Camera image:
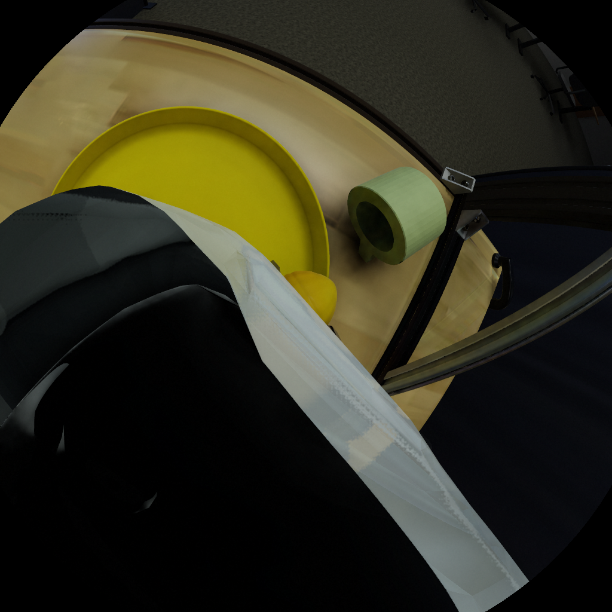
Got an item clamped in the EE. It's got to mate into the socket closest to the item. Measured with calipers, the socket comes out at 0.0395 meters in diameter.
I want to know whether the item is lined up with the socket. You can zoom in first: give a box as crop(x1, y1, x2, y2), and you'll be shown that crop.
crop(300, 120, 530, 350)
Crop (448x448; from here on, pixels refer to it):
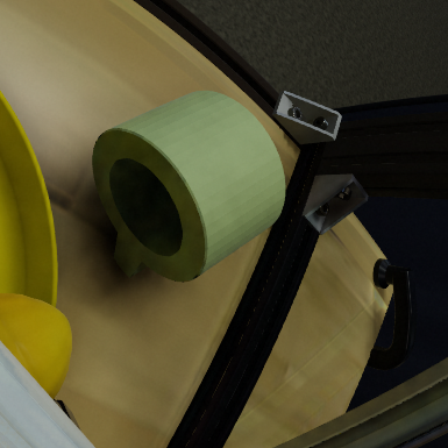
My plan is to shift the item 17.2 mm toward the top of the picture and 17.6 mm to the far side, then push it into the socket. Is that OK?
No. Tilt the item's rear end 4° to the near side, pivoting on its leading end. Then make that move, and guide it straight in.
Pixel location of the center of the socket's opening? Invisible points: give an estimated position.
(144, 208)
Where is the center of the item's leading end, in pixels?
(66, 319)
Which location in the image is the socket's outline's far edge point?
(124, 222)
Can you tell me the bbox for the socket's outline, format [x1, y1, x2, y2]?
[109, 158, 182, 256]
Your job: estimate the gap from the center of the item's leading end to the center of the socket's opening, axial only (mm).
51.4
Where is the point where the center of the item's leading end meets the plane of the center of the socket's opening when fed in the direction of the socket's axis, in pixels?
(192, 238)
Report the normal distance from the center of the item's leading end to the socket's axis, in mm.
24.6
